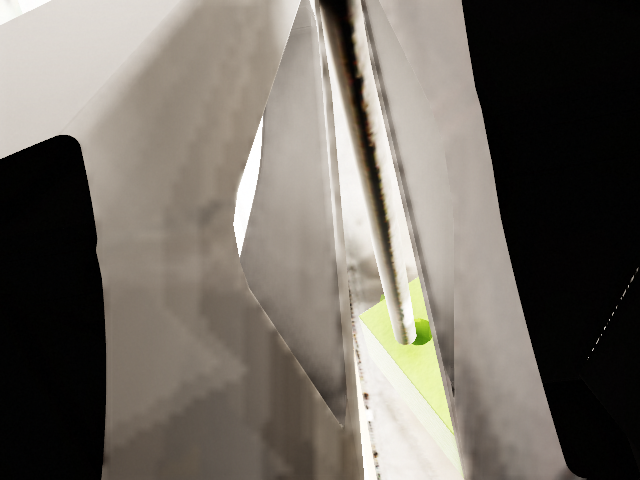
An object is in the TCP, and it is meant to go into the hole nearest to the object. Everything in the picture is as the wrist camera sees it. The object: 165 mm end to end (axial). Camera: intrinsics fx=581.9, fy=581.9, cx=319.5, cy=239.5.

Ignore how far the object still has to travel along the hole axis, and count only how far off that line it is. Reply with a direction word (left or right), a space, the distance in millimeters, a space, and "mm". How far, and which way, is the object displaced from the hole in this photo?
left 4 mm
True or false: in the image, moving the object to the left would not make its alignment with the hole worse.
False
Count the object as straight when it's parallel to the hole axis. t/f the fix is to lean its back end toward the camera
false
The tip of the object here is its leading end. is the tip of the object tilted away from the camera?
yes
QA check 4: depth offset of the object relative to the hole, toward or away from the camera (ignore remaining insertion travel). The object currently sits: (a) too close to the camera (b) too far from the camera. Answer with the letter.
a
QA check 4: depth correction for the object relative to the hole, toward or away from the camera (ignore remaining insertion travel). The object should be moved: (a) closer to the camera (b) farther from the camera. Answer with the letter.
b
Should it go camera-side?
No.
